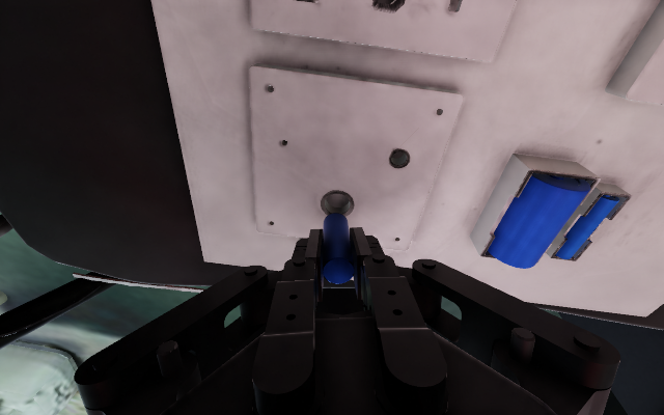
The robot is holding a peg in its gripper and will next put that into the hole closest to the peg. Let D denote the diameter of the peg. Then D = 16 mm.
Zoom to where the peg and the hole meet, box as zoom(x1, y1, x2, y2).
zoom(250, 150, 410, 310)
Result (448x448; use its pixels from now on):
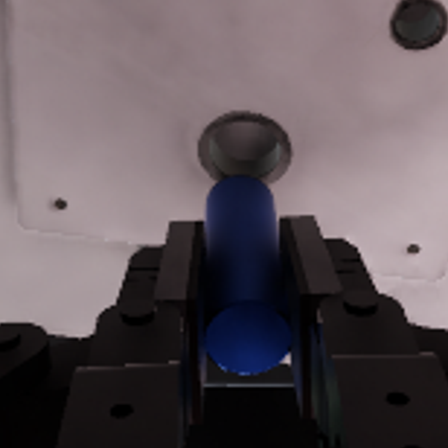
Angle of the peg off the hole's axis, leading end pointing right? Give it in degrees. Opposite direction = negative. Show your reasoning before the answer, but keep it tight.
Leading end at (239, 204)
30 mm back along its center line: (244, 277)
If it were straight, that would be at (232, 297)
The difference has a component of 10.1 px right
At about 5.06 px/mm, that's 10.1 / 5.06 = 2.0 mm
Its back end leans asin(2.0 / 30) = 4° that way, so its leading end points left
So: -4
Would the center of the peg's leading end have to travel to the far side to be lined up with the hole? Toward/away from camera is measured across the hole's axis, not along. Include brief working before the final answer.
Leading end at (239, 204), hole at (244, 151)
Gap along the axis ≈ 10.7 mm
Pushed straight in, it lands at (242, 177)
Its miss has a component of 26.4 px to the far side
Scale that way ≈ 3.43 px/mm
Offset = 26.4 / 3.43 = 7.7 mm
So: no
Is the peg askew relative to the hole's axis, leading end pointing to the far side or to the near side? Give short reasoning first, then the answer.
If it were straight, the peg would be seen about 38° from end-on
It's seen about 28° from end-on
Its back end leans 38 - 28 = 10° to the near side, so its leading end points to the far side
So: far side
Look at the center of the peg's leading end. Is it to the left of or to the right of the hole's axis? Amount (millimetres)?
0.2 mm left
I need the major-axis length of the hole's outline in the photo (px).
72
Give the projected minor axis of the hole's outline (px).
59
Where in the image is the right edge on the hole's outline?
(280, 154)
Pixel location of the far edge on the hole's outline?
(242, 180)
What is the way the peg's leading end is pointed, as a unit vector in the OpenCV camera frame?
[-0.02, -0.42, 0.91]
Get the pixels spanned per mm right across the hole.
4.2
